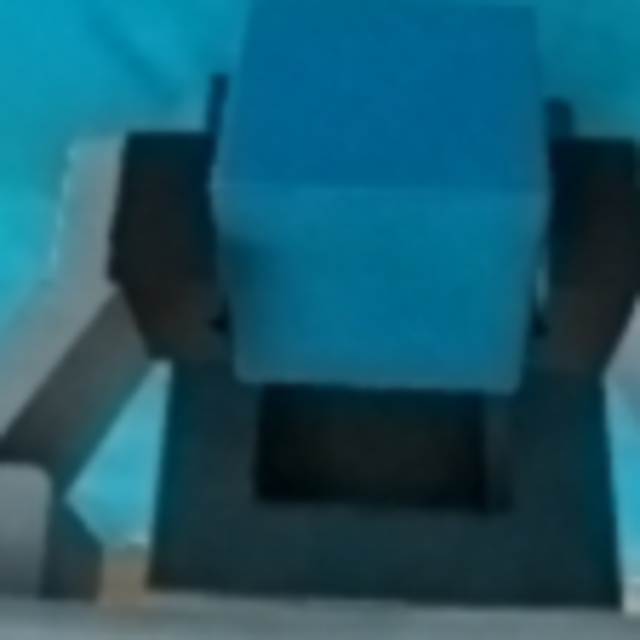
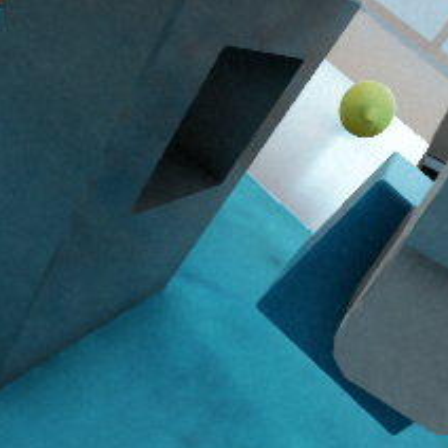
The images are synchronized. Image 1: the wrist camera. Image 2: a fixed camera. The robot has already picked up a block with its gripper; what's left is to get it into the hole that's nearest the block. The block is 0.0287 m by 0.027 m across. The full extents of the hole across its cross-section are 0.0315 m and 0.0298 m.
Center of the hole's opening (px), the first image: (383, 398)
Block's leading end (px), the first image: (382, 286)
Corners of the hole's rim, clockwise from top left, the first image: (264, 292), (503, 308), (513, 513), (247, 499)
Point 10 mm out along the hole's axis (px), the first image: (391, 355)
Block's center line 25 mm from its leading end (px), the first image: (385, 116)
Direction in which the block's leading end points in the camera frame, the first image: [0.01, 0.63, 0.78]
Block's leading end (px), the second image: (329, 221)
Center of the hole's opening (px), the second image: (222, 132)
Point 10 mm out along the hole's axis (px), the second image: (266, 170)
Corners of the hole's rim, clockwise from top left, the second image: (224, 44), (305, 59), (221, 184), (126, 217)
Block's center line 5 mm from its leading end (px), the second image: (352, 242)
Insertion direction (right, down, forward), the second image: [-0.72, -0.67, 0.16]
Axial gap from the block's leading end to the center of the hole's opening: 2.3 cm
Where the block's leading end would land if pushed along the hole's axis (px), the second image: (228, 133)
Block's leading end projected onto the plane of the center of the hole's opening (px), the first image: (364, 395)
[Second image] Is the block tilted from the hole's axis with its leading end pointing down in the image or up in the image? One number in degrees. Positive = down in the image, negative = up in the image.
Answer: -1
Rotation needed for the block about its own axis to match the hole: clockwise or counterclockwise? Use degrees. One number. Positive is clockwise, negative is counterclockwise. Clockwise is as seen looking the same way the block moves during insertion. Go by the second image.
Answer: -2
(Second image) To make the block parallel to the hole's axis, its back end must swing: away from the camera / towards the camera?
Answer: Towards
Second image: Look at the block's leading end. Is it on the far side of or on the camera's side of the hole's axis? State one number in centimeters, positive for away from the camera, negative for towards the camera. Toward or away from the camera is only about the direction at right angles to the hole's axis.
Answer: 0.2
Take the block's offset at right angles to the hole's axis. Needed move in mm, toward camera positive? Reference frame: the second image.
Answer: 2 mm
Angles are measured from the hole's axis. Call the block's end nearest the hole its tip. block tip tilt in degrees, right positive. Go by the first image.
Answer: 5
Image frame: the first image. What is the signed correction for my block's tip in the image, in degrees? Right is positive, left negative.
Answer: -5°
